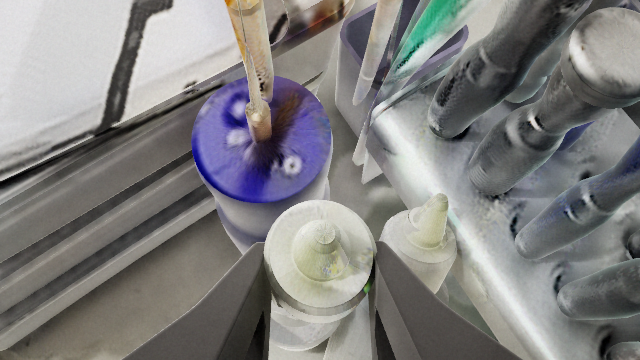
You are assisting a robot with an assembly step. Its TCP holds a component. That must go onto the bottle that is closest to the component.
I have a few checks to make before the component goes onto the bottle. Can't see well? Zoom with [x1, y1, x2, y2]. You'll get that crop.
[180, 150, 390, 360]
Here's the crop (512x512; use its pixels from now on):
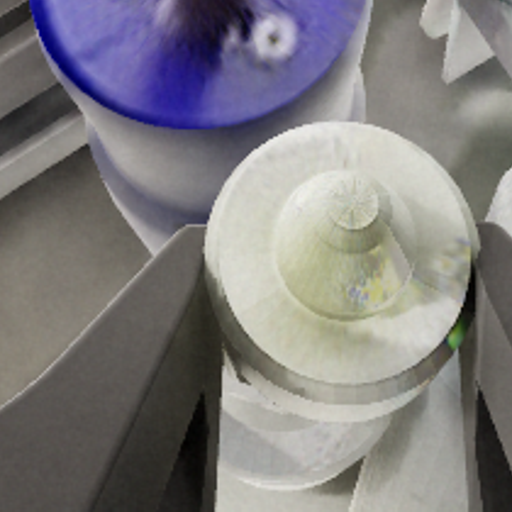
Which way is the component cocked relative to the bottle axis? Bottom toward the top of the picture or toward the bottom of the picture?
Down
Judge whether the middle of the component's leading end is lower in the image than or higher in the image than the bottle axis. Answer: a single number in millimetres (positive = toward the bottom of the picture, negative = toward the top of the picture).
1
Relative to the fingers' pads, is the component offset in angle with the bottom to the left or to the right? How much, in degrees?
Left, 1°
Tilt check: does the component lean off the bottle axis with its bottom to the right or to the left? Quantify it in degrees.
Left, 1°
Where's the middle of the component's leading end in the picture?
[335, 300]
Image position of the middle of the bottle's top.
[274, 329]
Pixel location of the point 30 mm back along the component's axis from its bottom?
[339, 226]
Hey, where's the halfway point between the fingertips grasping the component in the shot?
[341, 278]
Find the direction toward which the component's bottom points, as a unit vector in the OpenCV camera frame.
[-0.01, 0.34, 0.94]
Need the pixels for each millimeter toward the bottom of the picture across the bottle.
8.6
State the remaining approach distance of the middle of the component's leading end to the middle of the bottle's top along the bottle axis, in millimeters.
Unclear when looking along the axis: roughly 20 to 36 mm. A side view would settle it.
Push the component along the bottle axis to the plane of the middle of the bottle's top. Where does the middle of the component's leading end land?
[336, 334]
